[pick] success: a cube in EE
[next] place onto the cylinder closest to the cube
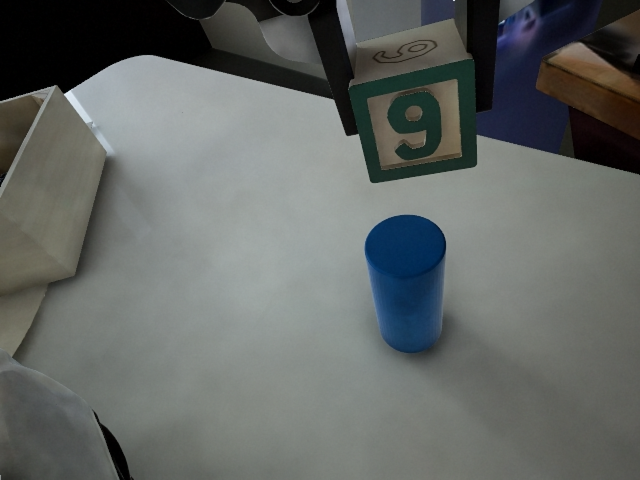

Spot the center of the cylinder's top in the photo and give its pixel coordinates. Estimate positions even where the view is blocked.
[404, 243]
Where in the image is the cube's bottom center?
[418, 147]
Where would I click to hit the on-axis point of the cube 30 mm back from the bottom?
[406, 49]
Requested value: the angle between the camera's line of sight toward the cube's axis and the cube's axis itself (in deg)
58 degrees
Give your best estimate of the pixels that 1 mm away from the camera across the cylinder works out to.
2.2
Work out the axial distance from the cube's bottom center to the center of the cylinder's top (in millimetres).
32 mm
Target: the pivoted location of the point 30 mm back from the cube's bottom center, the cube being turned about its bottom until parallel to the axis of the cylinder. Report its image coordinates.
[417, 53]
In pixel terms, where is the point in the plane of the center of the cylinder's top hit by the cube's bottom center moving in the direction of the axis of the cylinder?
[419, 217]
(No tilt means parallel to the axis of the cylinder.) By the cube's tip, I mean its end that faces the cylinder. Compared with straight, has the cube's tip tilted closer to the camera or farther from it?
Closer to the camera.
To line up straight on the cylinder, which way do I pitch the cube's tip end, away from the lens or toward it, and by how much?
Away from the lens, 6°
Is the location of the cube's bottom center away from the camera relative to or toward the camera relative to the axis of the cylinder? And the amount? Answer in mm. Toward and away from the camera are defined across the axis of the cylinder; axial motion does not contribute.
Away, 12 mm
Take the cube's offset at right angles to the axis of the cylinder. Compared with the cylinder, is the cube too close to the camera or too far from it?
Too far
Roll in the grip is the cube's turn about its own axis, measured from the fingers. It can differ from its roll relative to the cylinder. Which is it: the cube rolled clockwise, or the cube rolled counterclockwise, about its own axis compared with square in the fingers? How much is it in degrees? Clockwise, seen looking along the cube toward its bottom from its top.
0 degrees
